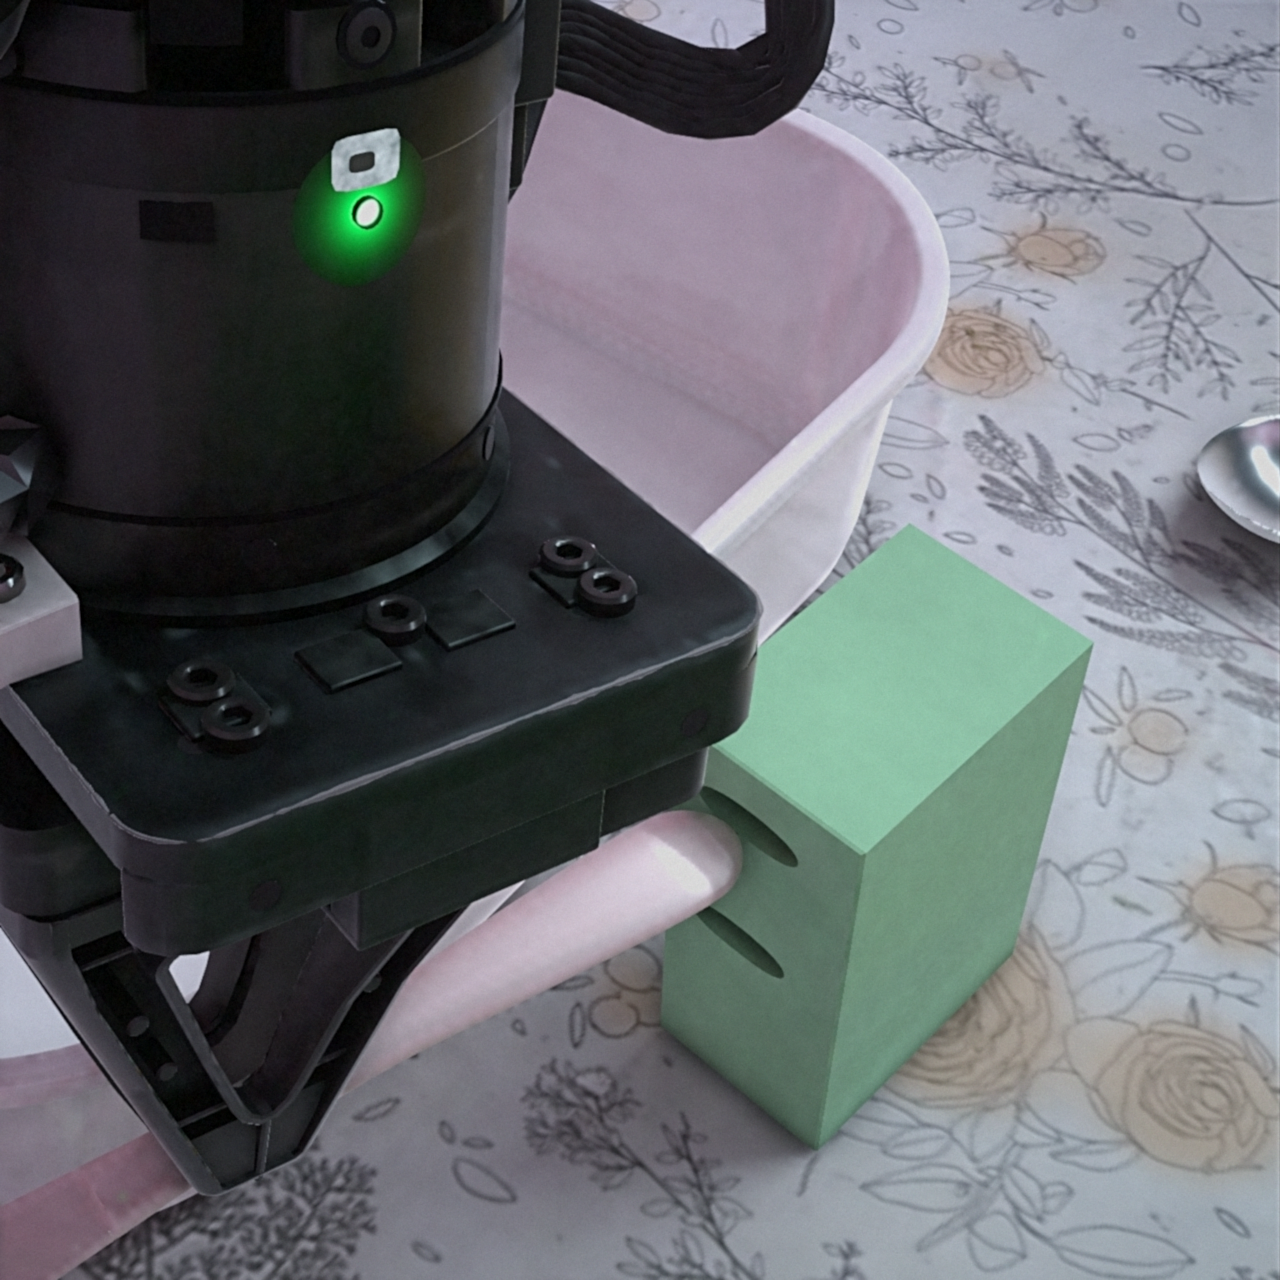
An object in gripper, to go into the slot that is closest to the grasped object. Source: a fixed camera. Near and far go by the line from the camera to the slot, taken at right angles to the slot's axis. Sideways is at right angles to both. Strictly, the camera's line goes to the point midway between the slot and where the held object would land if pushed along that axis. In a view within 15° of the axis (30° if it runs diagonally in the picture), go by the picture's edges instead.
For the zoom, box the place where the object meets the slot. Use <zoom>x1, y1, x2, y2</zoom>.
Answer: <zoom>370, 660, 890, 1180</zoom>
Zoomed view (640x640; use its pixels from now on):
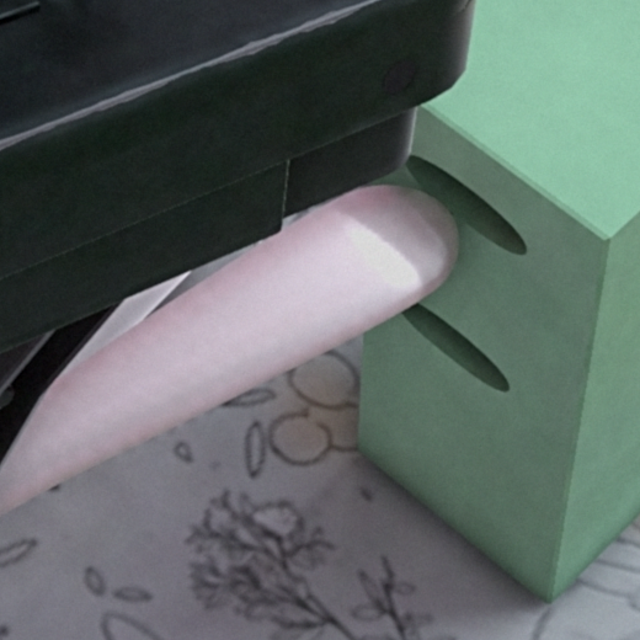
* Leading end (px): x=446, y=209
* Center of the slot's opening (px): x=465, y=204
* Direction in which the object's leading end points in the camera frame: [0.81, -0.43, 0.40]
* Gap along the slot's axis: 0.4 mm
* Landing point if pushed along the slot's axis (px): x=448, y=207
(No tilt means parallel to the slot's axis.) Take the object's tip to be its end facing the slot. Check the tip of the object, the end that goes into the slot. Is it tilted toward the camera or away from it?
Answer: Toward the camera
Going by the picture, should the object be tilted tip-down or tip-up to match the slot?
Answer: tip-up
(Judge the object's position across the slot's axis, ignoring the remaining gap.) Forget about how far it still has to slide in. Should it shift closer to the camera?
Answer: Yes
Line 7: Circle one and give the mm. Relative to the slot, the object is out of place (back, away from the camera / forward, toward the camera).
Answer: Back, away from the camera, 3.4 mm
